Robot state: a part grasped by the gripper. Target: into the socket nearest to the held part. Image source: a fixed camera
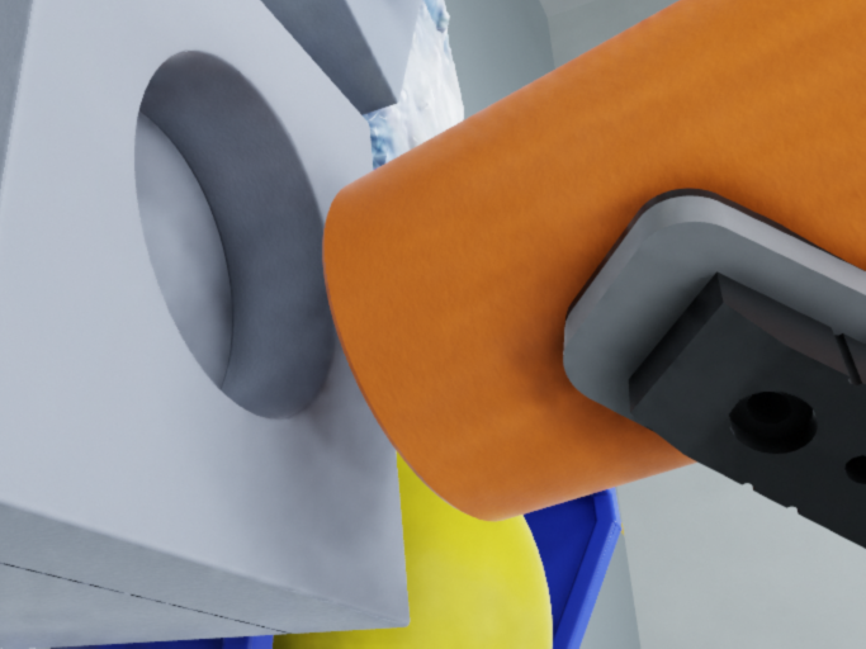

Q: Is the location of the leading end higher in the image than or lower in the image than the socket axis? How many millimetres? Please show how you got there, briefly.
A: Leading end at (430, 340), socket at (250, 227)
Gap along the axis ≈ 17.6 mm
Pushed straight in, it lands at (316, 364)
Its miss has a component of 148.9 px toward the bottom of the picture
Scale that way ≈ 7.06 px/mm
Offset = 148.9 / 7.06 = 21.1 mm
=> Lower, 21.1 mm
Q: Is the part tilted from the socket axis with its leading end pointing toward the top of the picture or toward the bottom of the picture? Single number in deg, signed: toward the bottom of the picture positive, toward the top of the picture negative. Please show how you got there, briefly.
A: Leading end at (430, 340)
50 mm back along its center line: (812, 177)
If it were straight, that would be at (848, 253)
The difference has a component of 84.6 px toward the top of the picture
At about 9.19 px/mm, that's 84.6 / 9.19 = 9.2 mm
Its tail end leans asin(9.2 / 50) = 11° that way, so its leading end points toward the bottom of the picture
=> 11
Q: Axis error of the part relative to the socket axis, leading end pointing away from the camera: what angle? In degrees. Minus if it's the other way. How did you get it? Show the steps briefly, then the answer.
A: If it were straight, the part would be seen about 71° from end-on
It's seen about 66° from end-on
Its tail end leans 71 - 66 = 5° nearer to the camera, so its leading end points further from the camera
=> 5
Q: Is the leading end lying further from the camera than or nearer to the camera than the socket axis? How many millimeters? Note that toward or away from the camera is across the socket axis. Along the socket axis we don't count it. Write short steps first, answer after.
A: Leading end at (430, 340), socket at (250, 227)
Gap along the axis ≈ 17.6 mm
Pushed straight in, it lands at (316, 364)
Its miss has a component of 30.7 px further from the camera
Scale that way ≈ 3.1 px/mm
Offset = 30.7 / 3.1 = 9.9 mm
=> Further, 9.9 mm
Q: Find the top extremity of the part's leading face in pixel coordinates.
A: (356, 183)
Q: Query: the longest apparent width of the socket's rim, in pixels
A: 377 px
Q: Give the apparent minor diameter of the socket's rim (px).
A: 175 px
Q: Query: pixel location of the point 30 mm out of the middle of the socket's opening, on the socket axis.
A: (453, 167)
